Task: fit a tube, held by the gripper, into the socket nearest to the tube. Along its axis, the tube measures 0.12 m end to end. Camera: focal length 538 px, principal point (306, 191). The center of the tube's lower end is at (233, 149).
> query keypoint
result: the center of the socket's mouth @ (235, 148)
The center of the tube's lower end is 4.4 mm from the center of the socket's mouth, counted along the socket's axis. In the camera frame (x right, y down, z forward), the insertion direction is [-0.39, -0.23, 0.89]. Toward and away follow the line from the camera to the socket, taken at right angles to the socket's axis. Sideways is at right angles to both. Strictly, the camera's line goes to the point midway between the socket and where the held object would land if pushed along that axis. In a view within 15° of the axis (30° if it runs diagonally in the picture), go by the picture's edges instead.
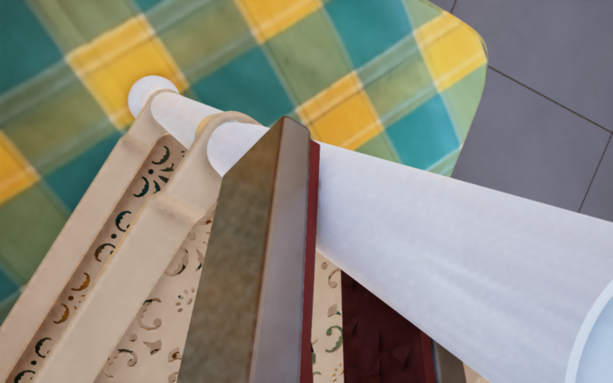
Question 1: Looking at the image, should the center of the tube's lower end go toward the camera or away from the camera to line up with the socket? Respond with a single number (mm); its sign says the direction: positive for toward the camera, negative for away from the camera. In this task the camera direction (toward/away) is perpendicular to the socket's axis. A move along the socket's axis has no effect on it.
-1.8

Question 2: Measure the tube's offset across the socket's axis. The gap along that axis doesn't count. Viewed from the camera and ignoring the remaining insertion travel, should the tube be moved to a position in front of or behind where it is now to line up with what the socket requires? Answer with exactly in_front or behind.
behind

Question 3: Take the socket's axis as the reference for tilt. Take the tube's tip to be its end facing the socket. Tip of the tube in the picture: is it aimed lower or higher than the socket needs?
lower

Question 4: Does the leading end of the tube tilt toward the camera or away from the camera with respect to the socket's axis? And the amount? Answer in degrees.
away, 0.8°

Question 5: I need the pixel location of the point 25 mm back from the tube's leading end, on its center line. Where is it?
(262, 163)

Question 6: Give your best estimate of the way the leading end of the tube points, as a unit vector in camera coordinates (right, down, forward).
[-0.39, -0.20, 0.90]

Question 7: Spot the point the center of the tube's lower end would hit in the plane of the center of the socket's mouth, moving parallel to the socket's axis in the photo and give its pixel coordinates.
(229, 147)

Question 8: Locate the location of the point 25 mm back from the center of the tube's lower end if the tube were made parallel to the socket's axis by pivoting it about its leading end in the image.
(261, 166)
